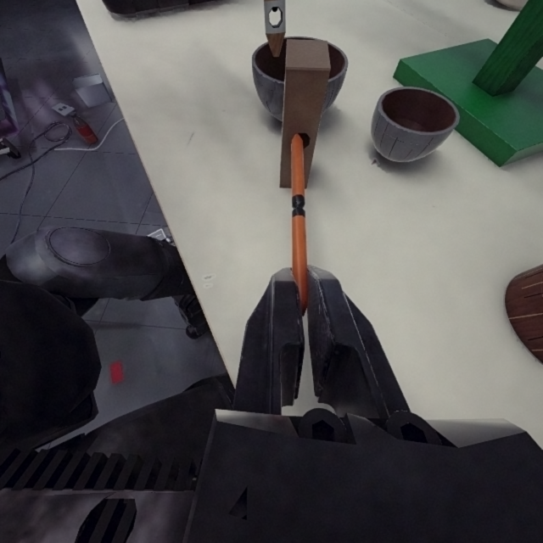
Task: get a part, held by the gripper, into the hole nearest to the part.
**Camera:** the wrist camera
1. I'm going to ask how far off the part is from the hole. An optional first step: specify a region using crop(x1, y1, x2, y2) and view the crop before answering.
crop(250, 100, 350, 200)
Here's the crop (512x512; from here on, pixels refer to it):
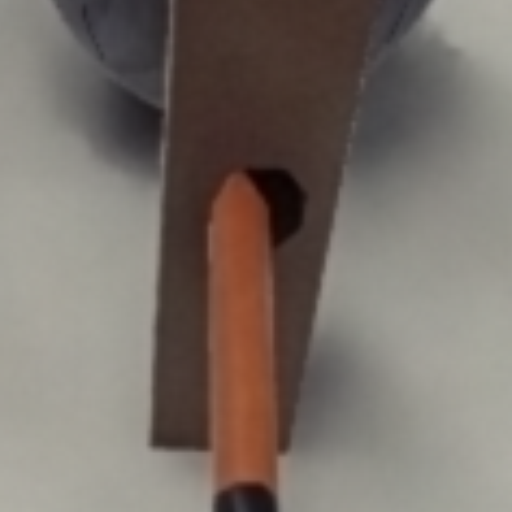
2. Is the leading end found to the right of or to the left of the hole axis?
left
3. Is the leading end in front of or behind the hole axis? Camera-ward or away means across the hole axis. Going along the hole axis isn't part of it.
in front
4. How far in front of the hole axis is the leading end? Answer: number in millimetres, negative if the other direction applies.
5.6
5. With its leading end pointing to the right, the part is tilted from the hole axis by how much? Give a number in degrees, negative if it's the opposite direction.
0
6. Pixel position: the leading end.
(238, 182)
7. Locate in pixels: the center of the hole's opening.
(261, 210)
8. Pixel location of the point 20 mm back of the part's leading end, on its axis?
(240, 303)
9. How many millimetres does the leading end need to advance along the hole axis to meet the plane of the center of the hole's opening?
2.6 mm
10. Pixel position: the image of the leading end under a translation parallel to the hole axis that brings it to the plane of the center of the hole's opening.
(238, 168)
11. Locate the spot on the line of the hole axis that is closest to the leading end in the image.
(261, 224)
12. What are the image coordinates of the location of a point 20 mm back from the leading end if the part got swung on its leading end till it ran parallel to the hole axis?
(239, 300)
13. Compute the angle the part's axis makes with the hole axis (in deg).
1
